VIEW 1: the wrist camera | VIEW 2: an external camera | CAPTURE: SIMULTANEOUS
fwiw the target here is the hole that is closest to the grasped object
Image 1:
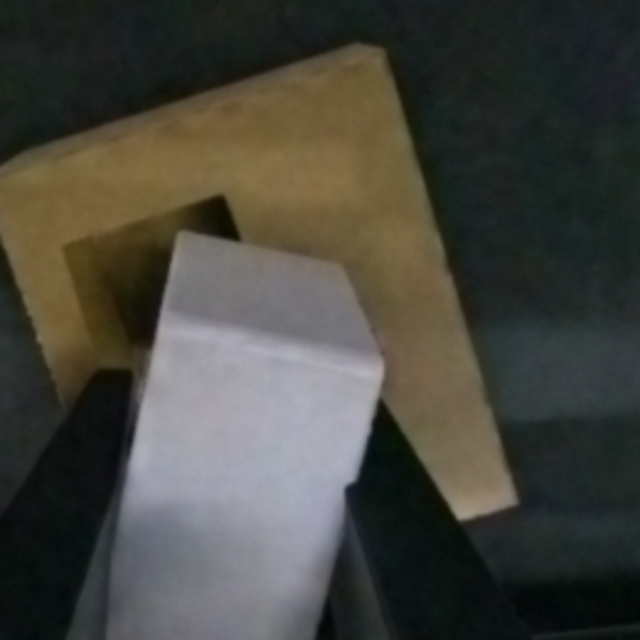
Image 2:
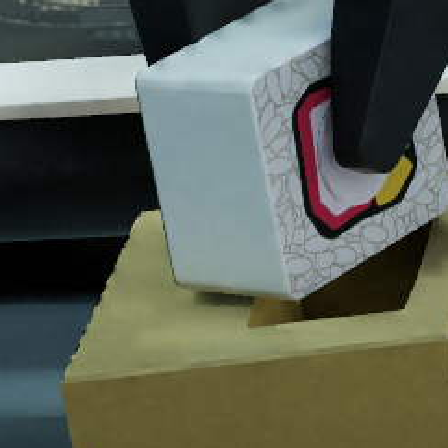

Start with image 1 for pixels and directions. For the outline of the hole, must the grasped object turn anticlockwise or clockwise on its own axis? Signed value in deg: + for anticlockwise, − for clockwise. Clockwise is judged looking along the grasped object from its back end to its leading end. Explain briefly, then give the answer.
Across its leading end, its midline runs from [148, 366] to [308, 399]
Matched to the hole, that would run from [151, 406] to [307, 358]
So it's rolled about 30° clockwise
Answer: 30
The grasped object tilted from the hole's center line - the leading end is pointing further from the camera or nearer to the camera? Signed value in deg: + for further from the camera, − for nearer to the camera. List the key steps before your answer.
If it were straight, the grasped object would be seen about 23° from end-on
It's seen about 24° from end-on
Its back end leans 24 - 23 = 1° further from the camera, so its leading end points nearer to the camera
Answer: -1
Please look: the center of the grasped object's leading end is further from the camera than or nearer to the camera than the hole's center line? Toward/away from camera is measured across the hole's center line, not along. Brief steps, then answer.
Image 1: leading end at [229, 382], hole at [189, 358]
Image 2: leading end at [317, 249], hole at [343, 266]
Let g be the gap along the axis, d the offset away from image 1's camera, and s the offset to the right in image 1
s ≈ 5.0 mm
In image 1 it looks 2.3 mm out along the axis: 0.37 g + 0.93 d - 0.06 s = 2.3
In image 2 it looks 2.9 mm out along the axis: 0.94 g + 0.29 d + 0.19 s = 2.9
Solving: g = 1.4 mm, d = 2.2 mm
Answer: further
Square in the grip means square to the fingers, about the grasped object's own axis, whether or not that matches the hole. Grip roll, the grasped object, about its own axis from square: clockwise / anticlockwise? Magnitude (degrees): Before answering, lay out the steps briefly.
Across its leading end, its midline runs from [148, 366] to [308, 399]
Square in the fingers, that would run from [147, 382] to [310, 383]
So it's rolled about 12° clockwise
Answer: clockwise, 12 degrees
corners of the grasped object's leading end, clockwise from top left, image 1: [178, 226], [342, 261], [276, 529], [120, 499]
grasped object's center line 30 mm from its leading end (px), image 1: [229, 523]
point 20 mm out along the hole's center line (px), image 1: [180, 432]
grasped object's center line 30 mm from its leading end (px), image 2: [276, 37]
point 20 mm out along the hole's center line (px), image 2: [316, 126]
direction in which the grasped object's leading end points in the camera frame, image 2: [0.18, 0.94, 0.30]
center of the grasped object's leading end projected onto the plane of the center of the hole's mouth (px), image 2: [319, 258]
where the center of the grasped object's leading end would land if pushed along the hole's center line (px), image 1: [229, 378]
